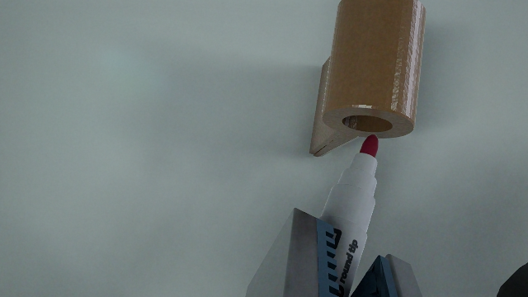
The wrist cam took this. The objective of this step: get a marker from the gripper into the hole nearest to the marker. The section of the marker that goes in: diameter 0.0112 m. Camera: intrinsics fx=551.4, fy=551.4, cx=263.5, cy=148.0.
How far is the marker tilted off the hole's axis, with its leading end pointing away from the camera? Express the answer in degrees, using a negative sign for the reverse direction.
14
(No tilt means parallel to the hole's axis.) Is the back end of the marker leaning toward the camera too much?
Yes
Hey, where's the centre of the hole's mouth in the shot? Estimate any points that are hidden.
[367, 123]
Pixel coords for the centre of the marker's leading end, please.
[374, 135]
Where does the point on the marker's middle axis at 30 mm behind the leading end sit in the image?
[337, 240]
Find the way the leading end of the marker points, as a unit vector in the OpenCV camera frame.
[0.37, -0.83, 0.43]
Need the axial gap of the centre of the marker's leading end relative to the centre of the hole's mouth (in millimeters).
3 mm
